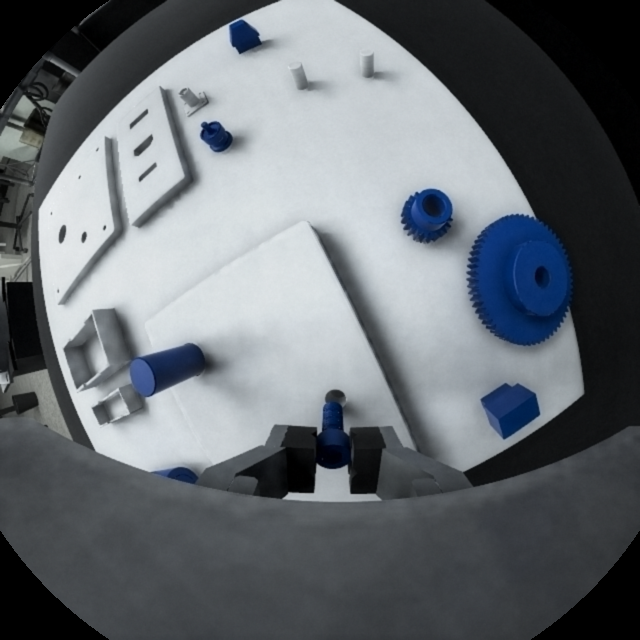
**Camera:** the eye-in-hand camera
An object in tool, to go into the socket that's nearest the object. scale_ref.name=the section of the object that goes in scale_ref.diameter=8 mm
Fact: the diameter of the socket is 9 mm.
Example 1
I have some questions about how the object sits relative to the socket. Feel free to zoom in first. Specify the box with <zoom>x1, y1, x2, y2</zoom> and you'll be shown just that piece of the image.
<zoom>280, 380, 390, 490</zoom>
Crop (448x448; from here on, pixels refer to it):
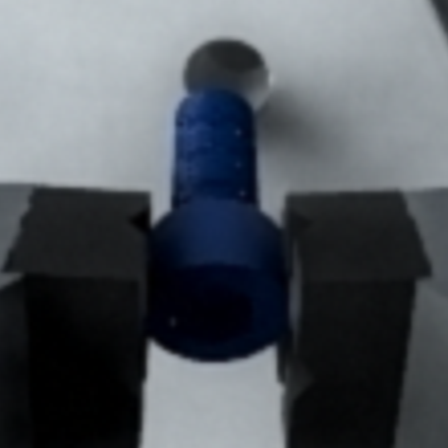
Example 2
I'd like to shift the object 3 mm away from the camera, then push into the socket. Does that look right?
No. That move goes the wrong way. Tilt the object's rear end 9.8° left and 10.5° towards the camera, pivoting on its leading end. Move the object 3 mm towards the camera. Then guide it straight in.
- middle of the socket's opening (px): (227, 79)
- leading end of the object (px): (214, 116)
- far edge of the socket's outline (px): (216, 116)
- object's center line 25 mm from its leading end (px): (215, 288)
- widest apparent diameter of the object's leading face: 79 px
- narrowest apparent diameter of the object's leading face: 62 px
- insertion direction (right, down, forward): [0.16, -0.08, 0.98]
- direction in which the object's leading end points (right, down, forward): [0.04, -0.29, 0.96]
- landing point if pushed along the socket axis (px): (219, 100)
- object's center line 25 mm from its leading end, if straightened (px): (178, 236)
